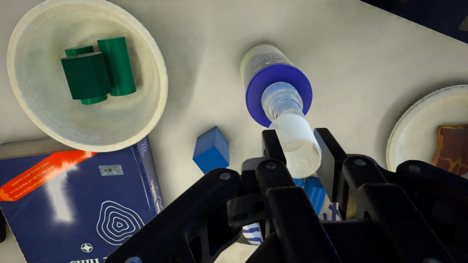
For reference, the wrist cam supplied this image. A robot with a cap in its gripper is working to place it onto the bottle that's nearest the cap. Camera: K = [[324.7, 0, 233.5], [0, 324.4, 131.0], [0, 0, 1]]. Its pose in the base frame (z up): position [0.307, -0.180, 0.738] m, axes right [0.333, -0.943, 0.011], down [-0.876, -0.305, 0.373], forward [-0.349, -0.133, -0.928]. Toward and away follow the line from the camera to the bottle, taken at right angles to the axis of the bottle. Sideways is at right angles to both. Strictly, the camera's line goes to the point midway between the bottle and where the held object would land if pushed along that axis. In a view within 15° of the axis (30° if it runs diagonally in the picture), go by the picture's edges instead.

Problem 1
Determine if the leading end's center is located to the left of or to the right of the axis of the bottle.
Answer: Left
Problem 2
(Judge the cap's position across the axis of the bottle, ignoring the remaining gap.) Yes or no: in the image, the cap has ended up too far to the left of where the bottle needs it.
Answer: Yes
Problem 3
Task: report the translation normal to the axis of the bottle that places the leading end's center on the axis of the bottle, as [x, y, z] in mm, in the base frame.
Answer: [2.9, -3.5, 0.0]
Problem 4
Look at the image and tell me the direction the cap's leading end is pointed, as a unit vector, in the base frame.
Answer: [0.01, 0.01, -1.00]
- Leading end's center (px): [288, 134]
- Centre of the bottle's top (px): [291, 121]
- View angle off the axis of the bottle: 23°
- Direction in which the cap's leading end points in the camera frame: [-0.02, -0.39, 0.92]
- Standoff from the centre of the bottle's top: 16 mm
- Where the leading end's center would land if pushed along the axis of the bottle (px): [284, 124]
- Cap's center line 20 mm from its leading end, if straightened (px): [295, 148]
